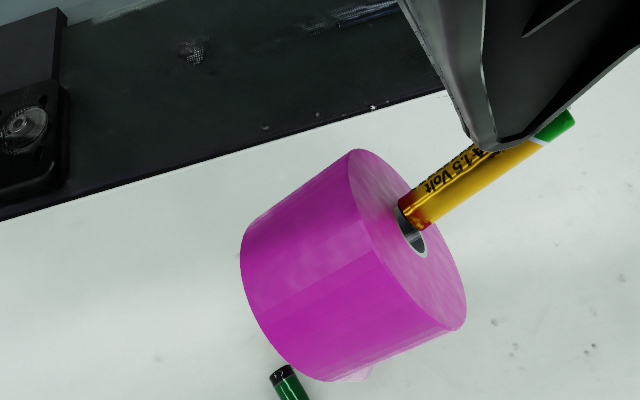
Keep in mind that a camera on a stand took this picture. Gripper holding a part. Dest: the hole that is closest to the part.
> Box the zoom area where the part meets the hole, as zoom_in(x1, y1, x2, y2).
zoom_in(340, 80, 550, 290)
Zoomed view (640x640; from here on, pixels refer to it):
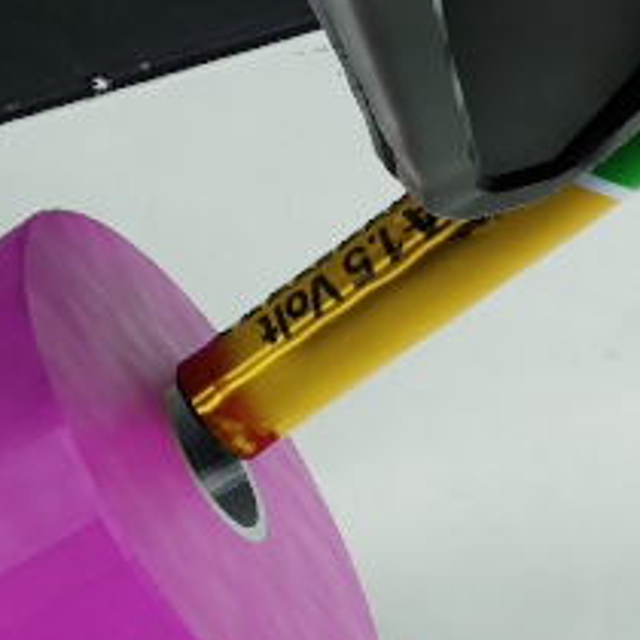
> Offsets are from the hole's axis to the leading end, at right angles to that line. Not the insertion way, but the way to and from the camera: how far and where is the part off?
2 mm too far from the camera
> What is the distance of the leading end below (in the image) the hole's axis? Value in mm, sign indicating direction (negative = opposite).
-4
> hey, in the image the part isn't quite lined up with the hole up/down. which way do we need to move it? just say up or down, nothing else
down
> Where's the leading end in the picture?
(210, 414)
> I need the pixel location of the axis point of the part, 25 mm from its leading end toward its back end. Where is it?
(462, 232)
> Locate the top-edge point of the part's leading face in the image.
(175, 366)
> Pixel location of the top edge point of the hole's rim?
(177, 399)
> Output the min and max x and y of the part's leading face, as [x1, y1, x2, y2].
[171, 365, 249, 464]
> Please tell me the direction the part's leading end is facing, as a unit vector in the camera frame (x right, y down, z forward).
[-0.70, 0.58, 0.42]
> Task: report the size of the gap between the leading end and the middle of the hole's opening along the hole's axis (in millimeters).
1 mm
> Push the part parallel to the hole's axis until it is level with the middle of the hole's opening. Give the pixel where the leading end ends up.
(199, 421)
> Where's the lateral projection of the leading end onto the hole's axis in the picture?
(228, 455)
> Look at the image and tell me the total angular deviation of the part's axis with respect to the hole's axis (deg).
5°
